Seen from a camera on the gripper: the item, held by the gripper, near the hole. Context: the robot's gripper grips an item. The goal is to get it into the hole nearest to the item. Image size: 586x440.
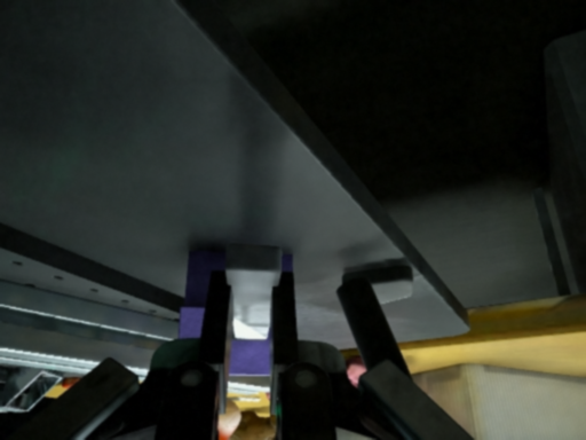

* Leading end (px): [251, 331]
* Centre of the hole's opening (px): [246, 330]
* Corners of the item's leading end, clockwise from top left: [236, 323], [267, 324], [266, 339], [235, 338]
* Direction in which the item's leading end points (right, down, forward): [-0.09, 0.37, 0.92]
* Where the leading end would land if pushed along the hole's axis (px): [251, 331]
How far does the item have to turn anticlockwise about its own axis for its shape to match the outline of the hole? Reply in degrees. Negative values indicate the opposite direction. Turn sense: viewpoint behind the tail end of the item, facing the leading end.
0
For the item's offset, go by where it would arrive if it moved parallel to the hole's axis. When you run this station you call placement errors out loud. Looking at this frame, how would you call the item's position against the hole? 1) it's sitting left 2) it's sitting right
2
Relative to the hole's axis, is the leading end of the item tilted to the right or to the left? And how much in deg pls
Right, 1 degree
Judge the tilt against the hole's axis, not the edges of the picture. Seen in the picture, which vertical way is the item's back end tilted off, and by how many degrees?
Up, 8°
